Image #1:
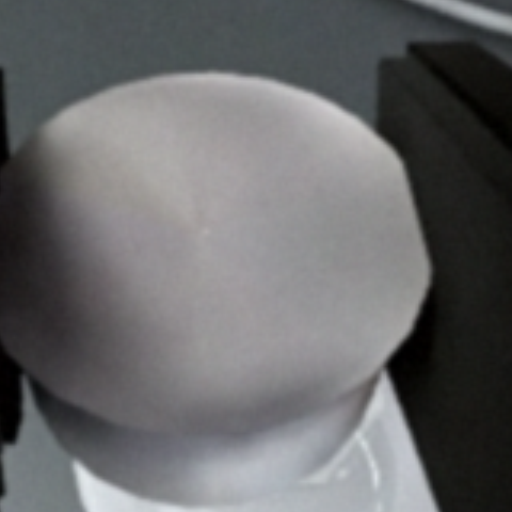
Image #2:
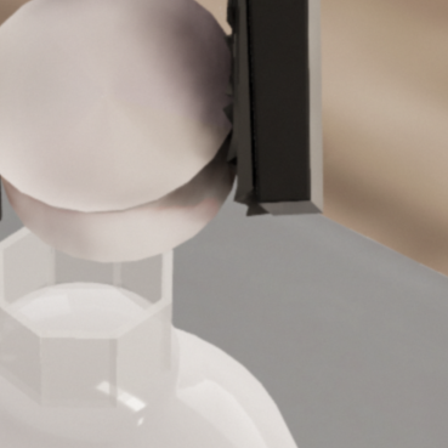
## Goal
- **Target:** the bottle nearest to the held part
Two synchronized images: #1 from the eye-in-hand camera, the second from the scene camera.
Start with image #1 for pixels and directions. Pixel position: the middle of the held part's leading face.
(203, 343)
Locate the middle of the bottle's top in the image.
(269, 377)
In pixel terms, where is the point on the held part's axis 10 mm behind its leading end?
(202, 277)
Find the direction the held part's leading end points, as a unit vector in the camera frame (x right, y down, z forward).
[0.06, 0.68, 0.73]
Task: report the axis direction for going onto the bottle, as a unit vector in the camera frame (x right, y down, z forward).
[0.17, 0.40, 0.90]
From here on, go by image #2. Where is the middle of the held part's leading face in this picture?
(120, 156)
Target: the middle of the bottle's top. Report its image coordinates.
(81, 274)
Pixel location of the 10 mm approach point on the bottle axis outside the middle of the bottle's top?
(81, 220)
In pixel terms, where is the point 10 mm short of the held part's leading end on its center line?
(110, 117)
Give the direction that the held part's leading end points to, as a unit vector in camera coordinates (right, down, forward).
[0.14, 0.43, 0.89]
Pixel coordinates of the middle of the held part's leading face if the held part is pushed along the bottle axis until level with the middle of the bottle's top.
(119, 273)
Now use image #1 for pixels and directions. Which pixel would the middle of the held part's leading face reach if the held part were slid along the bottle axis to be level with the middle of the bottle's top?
(223, 384)
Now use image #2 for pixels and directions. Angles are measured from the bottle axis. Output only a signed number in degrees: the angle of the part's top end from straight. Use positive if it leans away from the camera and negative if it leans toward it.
-18.7
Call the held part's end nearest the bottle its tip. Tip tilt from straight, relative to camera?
18.7° away from the camera.
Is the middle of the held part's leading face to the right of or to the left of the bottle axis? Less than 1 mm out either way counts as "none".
right
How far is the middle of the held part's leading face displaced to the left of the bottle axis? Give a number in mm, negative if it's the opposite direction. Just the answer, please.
-5.2
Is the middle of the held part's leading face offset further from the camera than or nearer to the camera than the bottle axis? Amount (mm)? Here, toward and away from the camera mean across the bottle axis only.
further, 0.2 mm
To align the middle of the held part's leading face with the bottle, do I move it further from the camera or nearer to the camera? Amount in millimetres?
nearer, 0.2 mm
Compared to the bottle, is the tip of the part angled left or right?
Right.
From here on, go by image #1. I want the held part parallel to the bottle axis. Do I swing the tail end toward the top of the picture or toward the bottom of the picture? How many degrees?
down, 19.1°
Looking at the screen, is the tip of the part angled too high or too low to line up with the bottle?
Too low
